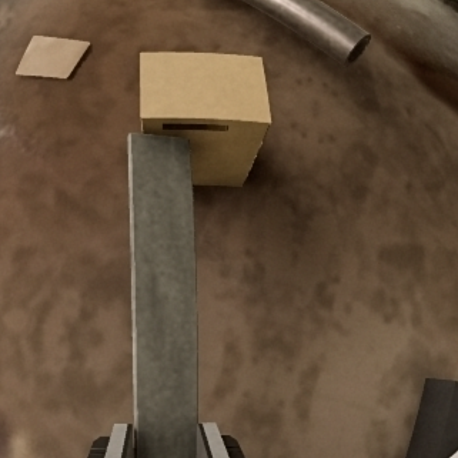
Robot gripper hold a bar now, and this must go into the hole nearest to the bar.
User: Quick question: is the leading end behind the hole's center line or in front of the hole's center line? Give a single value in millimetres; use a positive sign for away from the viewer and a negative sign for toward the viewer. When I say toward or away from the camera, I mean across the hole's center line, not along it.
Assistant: 5
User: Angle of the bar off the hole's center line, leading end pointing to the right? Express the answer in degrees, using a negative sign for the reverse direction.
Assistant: -2
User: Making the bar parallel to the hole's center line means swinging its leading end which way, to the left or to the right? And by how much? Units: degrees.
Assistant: right, 2°
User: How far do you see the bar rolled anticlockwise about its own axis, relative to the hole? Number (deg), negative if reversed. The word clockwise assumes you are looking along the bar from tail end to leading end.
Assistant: -17
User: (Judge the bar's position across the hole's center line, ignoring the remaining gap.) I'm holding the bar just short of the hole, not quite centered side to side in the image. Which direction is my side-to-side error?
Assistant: Leftward.
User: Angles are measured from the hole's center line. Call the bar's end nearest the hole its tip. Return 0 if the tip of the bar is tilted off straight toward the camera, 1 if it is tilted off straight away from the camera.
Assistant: 0
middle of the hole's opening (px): (195, 127)
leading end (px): (159, 137)
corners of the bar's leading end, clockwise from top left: (129, 132), (190, 138), (186, 142), (127, 136)
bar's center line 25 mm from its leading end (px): (161, 193)
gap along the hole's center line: 2 mm
